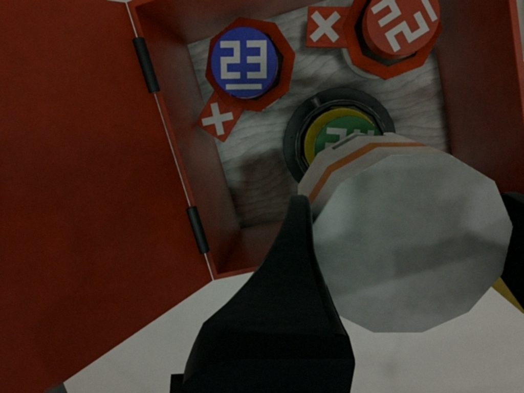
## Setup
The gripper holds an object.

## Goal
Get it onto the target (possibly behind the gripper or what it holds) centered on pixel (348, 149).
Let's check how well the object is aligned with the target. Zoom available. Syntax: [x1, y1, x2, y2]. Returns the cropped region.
[260, 40, 520, 300]
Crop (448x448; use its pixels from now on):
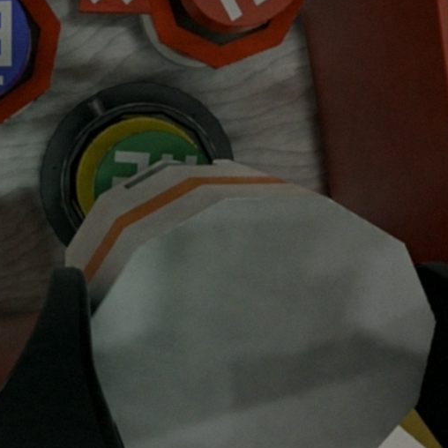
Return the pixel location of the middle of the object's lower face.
(184, 279)
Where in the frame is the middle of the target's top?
(152, 189)
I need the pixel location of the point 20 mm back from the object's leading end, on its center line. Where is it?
(207, 308)
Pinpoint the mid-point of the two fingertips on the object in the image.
(233, 319)
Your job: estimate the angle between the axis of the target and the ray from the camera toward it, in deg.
9.6
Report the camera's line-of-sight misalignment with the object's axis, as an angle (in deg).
24.5
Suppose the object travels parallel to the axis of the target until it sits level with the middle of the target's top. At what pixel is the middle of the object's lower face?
(170, 264)
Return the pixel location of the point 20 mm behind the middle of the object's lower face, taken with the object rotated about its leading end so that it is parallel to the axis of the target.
(201, 299)
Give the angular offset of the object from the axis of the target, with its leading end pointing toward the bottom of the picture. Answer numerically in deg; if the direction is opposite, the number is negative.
-5.7
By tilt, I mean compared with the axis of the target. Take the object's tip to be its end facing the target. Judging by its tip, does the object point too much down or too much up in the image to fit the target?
up
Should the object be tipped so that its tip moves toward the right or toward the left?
Its tip should move toward the right.
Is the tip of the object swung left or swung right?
It's swung left.
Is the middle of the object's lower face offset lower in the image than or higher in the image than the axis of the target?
Lower
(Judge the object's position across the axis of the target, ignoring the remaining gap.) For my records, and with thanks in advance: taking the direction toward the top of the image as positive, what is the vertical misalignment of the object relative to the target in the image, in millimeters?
-21.9 mm
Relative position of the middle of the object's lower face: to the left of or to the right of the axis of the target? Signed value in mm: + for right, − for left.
6.4
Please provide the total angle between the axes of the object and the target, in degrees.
7.1
